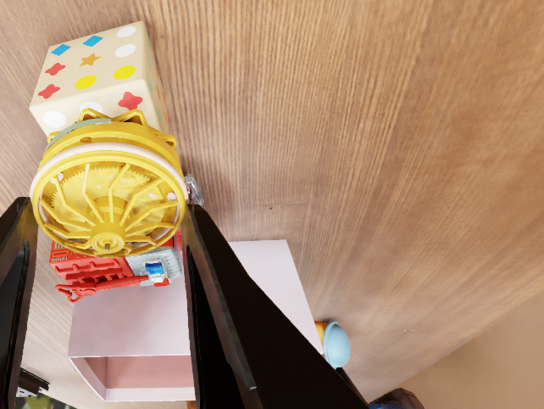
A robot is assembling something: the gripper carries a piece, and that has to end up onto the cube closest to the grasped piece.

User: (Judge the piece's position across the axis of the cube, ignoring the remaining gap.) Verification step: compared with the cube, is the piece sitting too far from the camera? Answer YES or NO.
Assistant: NO

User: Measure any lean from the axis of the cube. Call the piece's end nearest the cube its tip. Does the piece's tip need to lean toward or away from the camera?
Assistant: It needs to lean toward the camera.

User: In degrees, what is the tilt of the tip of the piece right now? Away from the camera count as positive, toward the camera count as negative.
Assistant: +6.5°

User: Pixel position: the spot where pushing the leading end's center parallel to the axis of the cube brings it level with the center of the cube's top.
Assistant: [115, 120]

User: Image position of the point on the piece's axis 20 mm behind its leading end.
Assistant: [110, 202]

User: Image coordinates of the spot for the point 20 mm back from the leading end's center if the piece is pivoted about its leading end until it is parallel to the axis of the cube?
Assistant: [110, 207]

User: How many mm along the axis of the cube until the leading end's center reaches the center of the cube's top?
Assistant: 24.1 mm

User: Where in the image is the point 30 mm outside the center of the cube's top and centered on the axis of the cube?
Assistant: [101, 193]

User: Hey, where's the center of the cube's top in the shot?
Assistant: [105, 139]

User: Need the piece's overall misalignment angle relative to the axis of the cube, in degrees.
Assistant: 6.5 deg
